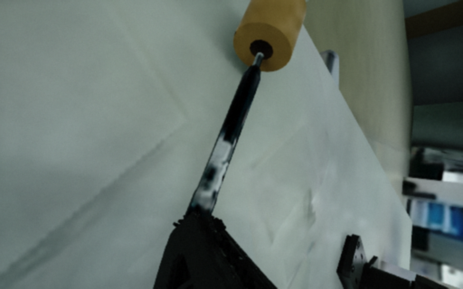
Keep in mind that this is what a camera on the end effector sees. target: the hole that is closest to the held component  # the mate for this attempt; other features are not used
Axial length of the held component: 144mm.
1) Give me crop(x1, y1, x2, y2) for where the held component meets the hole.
crop(230, 10, 330, 110)
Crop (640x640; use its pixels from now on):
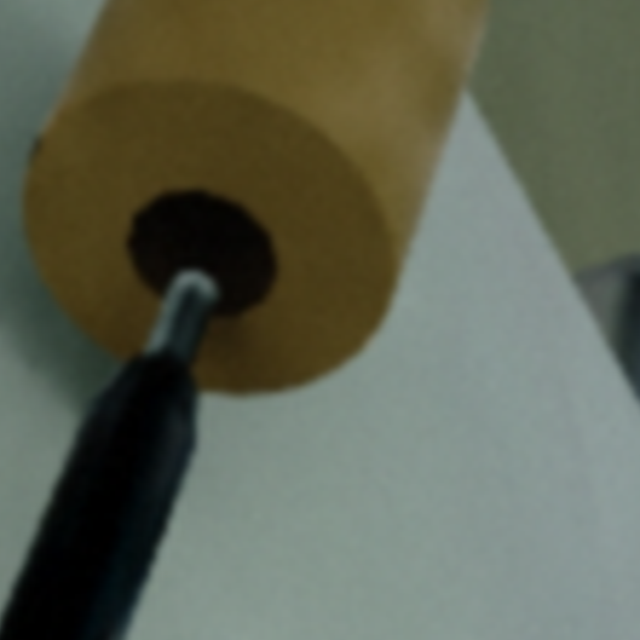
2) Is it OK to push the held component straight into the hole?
Yes. It's lined up and straight, so push it straight in.
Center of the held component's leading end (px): [194, 291]
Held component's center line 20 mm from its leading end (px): [129, 460]
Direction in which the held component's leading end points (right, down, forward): [0.33, -0.89, 0.32]
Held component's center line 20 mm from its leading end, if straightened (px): [125, 461]
